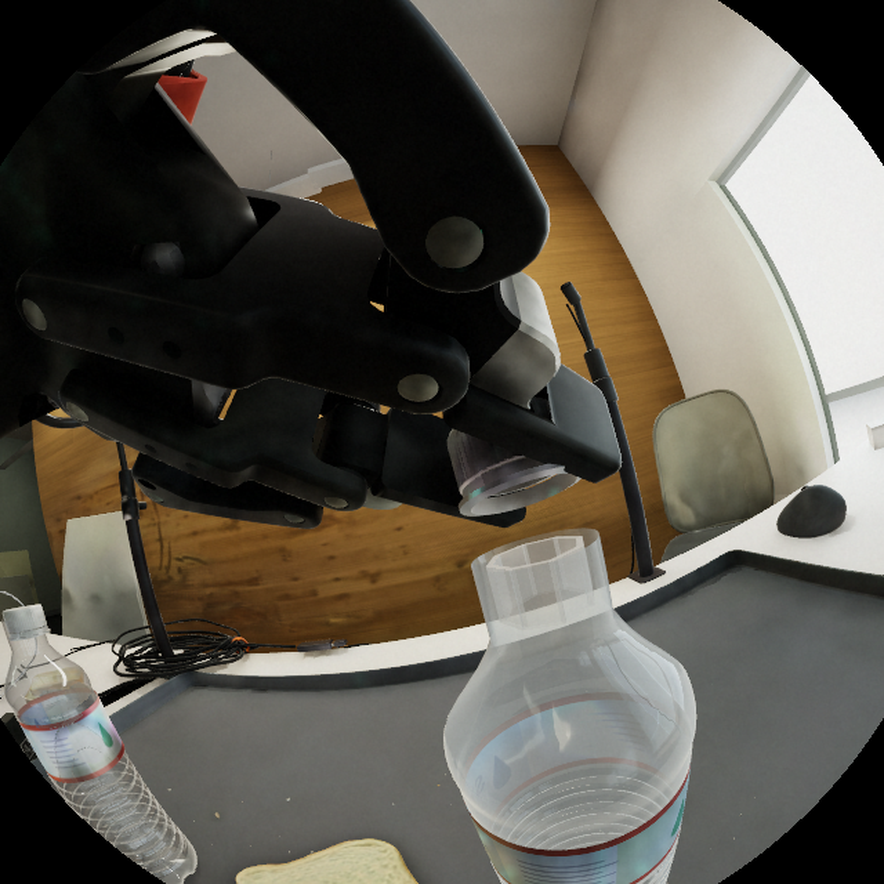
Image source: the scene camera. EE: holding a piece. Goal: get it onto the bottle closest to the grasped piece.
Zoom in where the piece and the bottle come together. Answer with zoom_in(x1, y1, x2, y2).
zoom_in(470, 390, 700, 620)
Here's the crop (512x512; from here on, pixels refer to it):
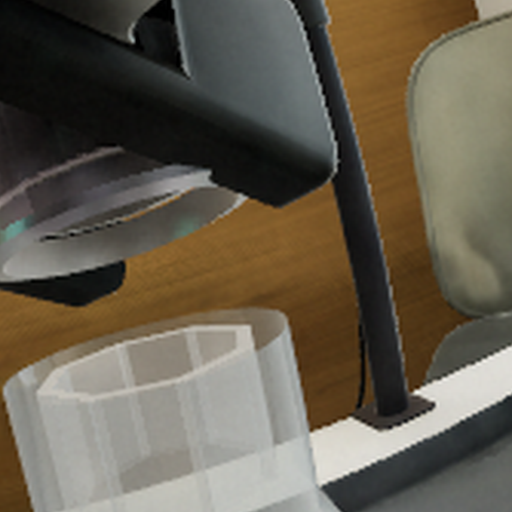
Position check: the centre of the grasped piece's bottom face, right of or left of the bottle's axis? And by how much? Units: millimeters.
0 mm
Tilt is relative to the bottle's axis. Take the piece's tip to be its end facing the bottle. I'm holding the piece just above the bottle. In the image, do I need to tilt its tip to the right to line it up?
No
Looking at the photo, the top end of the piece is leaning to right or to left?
left
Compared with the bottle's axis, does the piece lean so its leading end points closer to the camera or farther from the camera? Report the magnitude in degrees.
16.2° closer
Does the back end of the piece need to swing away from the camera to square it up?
No
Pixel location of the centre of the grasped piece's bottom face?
(122, 236)
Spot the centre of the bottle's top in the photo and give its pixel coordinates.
(146, 359)
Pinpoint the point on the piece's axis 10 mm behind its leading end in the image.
(91, 140)
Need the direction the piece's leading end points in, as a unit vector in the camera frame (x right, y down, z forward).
[0.23, 0.88, -0.40]
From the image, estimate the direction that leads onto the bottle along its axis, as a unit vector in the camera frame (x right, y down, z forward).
[0.24, 0.96, -0.13]
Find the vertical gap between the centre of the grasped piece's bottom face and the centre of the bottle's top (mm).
12
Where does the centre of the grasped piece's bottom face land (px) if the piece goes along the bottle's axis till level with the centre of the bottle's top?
(151, 357)
